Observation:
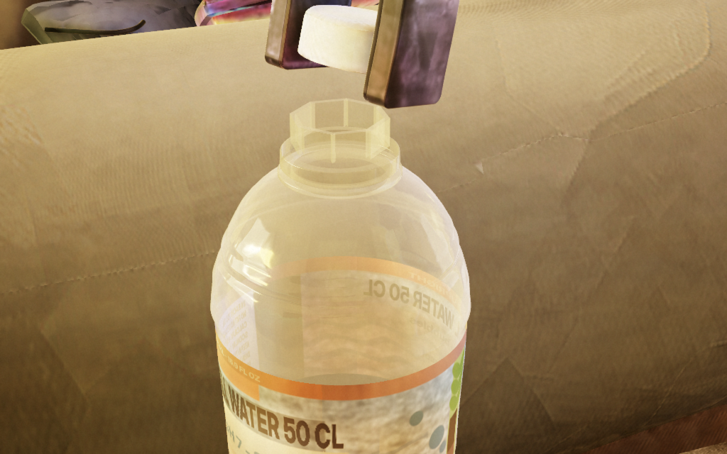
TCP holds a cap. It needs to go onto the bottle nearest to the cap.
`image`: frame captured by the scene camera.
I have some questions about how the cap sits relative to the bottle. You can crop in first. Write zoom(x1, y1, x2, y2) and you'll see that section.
zoom(250, 0, 510, 260)
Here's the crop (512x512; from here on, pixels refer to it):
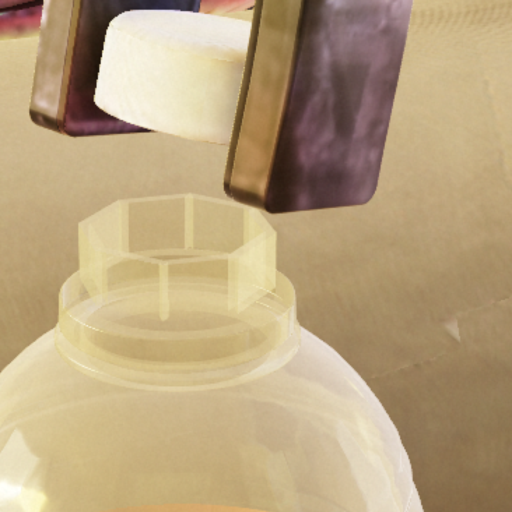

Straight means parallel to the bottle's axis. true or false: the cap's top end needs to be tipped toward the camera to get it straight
true

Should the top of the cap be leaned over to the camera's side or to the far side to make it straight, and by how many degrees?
To the camera's side, 8 degrees.

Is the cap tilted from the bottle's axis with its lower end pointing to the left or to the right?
left

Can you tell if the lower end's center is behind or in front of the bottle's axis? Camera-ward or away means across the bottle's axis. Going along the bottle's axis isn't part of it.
behind

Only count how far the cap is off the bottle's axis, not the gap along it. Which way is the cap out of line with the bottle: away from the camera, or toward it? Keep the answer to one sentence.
It is out of line away from the camera.

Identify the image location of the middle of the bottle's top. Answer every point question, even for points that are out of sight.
(176, 227)

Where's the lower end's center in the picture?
(211, 120)

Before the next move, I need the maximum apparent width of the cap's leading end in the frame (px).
237

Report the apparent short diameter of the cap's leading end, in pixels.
44

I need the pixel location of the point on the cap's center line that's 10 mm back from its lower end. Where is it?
(225, 40)

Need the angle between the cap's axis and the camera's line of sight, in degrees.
79

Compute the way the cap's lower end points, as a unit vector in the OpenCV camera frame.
[-0.17, 0.93, 0.31]

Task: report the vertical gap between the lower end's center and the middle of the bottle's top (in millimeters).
9.6

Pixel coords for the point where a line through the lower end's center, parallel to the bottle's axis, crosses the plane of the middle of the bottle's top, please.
(211, 194)
